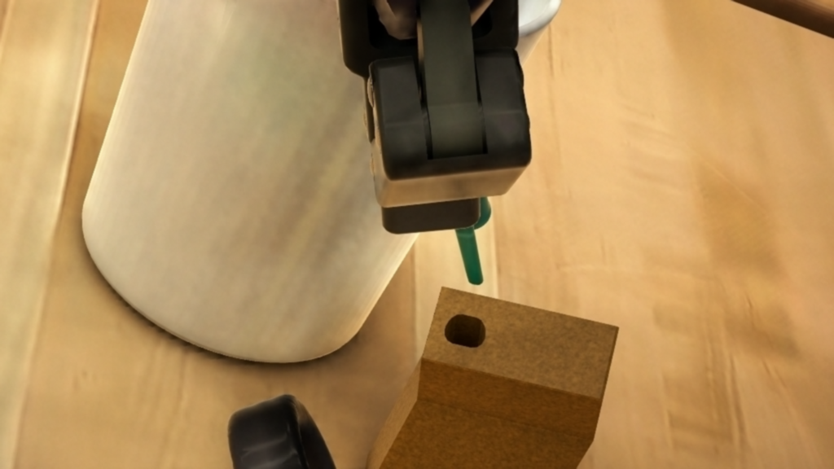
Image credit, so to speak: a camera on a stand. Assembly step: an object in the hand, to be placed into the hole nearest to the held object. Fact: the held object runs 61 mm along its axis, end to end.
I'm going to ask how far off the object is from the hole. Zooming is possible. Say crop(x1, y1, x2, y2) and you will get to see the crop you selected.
crop(380, 180, 550, 350)
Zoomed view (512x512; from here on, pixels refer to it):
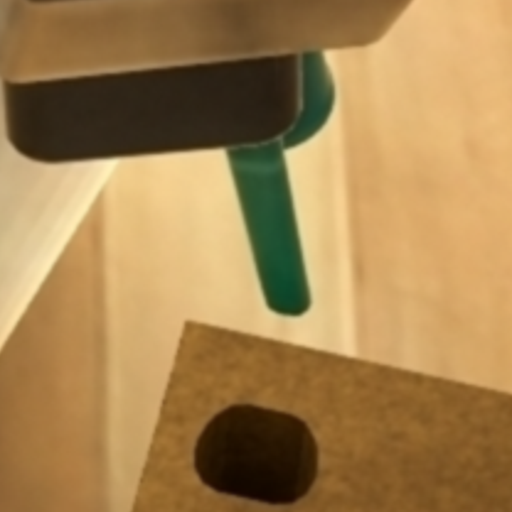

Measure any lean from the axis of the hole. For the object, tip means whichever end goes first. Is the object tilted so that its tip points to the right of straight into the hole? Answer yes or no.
yes

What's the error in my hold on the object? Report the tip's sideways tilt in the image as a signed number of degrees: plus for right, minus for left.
10°

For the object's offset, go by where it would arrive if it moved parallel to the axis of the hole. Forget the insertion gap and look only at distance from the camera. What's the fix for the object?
Move it toward the camera.

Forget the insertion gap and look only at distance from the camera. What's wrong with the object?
Too far from the camera.

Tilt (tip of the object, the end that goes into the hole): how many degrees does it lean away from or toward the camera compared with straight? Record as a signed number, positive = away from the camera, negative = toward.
3°
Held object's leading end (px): (290, 309)
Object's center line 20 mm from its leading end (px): (261, 172)
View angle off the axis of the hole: 33°
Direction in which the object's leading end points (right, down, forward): [0.13, 0.54, 0.83]
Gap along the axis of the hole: 12.8 mm
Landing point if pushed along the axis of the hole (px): (278, 397)
